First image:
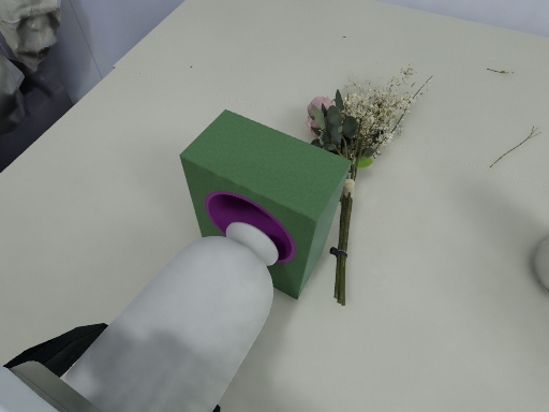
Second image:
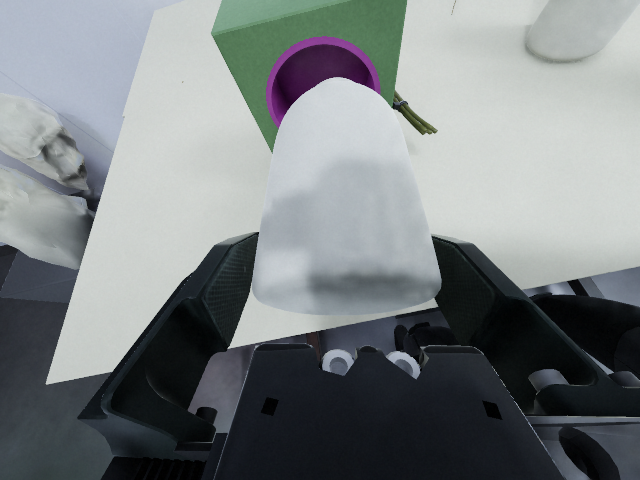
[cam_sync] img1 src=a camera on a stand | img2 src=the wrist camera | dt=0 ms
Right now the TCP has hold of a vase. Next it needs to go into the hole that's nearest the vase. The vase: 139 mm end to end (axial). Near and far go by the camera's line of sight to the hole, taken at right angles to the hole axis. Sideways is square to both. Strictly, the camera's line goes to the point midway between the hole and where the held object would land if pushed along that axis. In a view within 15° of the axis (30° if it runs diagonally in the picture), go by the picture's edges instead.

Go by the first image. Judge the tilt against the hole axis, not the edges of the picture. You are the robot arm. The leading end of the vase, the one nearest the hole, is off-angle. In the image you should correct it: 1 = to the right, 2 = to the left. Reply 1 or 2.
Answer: 2

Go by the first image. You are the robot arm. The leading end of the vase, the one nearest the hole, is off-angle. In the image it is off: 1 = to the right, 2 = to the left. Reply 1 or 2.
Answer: 1

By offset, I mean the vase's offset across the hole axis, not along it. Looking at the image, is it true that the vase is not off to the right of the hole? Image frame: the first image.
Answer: No

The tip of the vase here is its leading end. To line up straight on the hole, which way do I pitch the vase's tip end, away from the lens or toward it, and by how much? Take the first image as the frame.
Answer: Toward the lens, 5°

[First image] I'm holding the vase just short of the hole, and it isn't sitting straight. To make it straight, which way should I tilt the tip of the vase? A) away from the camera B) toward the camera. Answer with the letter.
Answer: B
